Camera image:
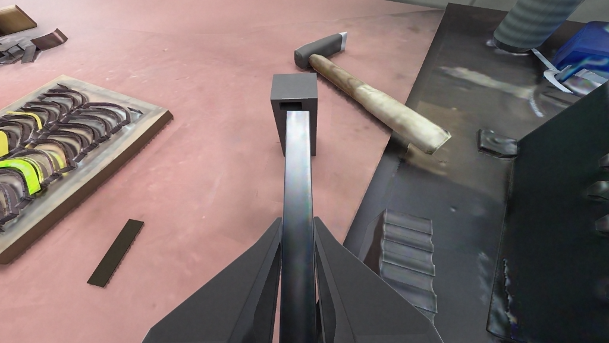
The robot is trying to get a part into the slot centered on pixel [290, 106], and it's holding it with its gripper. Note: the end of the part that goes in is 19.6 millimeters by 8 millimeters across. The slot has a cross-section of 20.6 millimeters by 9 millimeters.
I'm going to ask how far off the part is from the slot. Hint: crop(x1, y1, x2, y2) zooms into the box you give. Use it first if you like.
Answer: crop(220, 60, 340, 180)
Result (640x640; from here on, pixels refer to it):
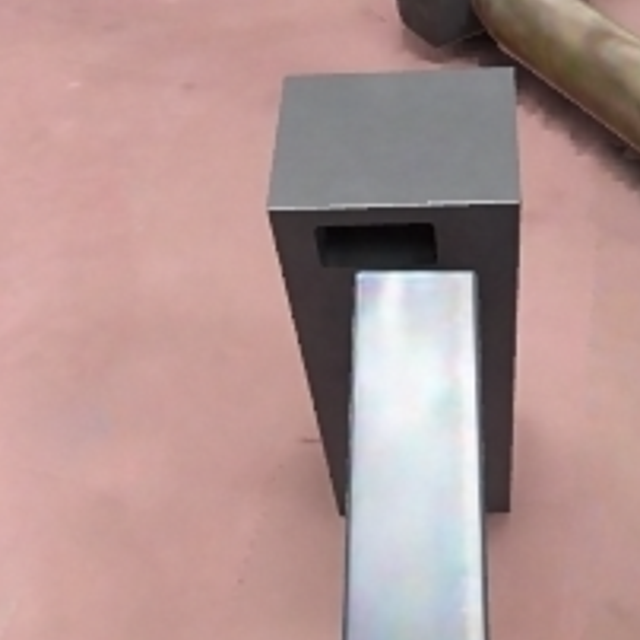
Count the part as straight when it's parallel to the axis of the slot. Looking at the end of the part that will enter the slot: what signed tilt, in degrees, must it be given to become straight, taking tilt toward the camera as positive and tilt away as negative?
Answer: -6°
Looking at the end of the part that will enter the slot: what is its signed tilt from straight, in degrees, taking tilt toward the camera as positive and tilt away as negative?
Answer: 6°
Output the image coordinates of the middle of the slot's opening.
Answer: [376, 246]
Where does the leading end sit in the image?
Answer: [416, 285]
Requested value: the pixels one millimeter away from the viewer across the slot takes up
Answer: 4.7
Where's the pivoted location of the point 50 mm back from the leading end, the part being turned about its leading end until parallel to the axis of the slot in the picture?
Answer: [411, 546]
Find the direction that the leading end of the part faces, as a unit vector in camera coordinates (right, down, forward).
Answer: [-0.01, -0.91, 0.41]
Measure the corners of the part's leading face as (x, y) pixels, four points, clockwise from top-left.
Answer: [354, 267], [478, 266], [476, 301], [358, 302]
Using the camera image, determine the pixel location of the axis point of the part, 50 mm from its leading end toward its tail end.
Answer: [416, 564]
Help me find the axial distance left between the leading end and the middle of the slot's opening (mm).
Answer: 13.8 mm
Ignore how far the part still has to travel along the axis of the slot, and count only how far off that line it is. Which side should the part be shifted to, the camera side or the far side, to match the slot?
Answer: The far side, 4.5 mm.
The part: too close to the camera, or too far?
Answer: Too close
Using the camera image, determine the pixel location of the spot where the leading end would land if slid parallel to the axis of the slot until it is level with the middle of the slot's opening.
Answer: [418, 226]
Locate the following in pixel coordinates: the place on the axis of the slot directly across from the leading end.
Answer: [373, 303]
